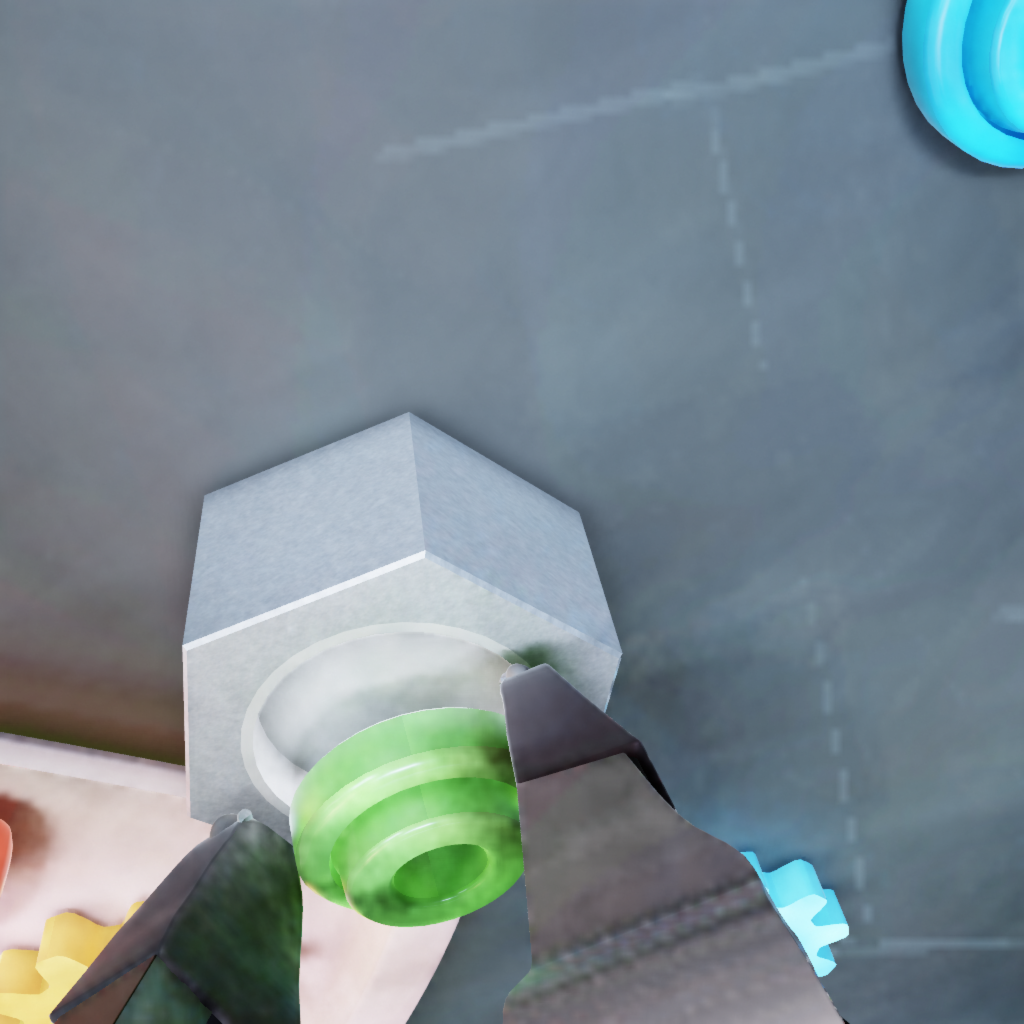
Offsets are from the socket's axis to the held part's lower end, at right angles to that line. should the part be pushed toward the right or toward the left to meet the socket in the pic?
toward the left
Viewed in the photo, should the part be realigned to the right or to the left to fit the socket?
Left
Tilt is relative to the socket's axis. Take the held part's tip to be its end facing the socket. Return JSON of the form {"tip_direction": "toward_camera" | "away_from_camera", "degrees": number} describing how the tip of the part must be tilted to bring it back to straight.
{"tip_direction": "away_from_camera", "degrees": 5}
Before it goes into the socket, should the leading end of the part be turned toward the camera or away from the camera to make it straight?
away
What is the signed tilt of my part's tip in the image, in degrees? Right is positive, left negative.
-8°
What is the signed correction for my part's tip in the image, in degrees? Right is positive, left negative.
8°
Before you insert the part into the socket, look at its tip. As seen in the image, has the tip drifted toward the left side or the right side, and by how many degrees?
The left side, 8 degrees
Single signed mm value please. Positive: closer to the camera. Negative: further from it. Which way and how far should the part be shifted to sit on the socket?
4.0
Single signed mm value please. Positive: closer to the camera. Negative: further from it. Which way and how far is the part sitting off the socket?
-4.0
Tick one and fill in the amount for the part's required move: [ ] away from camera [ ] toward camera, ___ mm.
Toward camera, 4.0 mm
